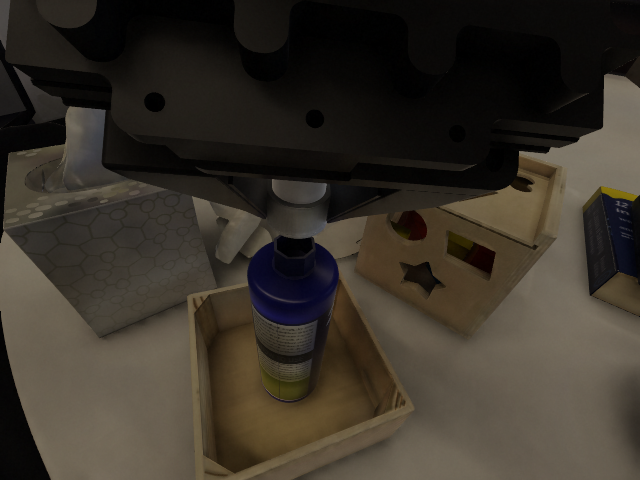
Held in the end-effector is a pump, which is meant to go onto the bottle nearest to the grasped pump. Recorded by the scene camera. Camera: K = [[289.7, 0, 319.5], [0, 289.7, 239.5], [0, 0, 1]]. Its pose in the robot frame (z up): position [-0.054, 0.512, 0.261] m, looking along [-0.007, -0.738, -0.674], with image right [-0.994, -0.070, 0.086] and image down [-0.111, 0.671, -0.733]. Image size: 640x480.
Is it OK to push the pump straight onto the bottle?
No. Tilt the pump's tail end 4.8 deg away from the camera, pivoting on its leading end. Shift the pump 2.9 mm away from the camera. Then push it straight on.
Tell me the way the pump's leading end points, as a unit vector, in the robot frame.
[0.03, -0.08, -1.00]
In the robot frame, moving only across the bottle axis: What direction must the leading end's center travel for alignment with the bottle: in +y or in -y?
-y
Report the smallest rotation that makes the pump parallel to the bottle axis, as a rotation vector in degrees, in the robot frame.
[5, 2, 0]
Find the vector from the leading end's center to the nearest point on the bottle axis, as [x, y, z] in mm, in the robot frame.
[0.9, -2.8, 0.0]
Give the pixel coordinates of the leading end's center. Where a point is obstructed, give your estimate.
(297, 216)
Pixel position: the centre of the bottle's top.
(294, 243)
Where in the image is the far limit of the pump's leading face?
(297, 196)
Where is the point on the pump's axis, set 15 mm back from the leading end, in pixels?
(298, 190)
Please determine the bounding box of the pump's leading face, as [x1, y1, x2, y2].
[265, 196, 327, 239]
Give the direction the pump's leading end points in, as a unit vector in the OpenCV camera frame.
[-0.11, 0.67, 0.73]
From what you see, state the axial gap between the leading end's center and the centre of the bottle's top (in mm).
20.0 mm
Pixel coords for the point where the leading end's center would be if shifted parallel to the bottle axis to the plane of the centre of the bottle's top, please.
(295, 247)
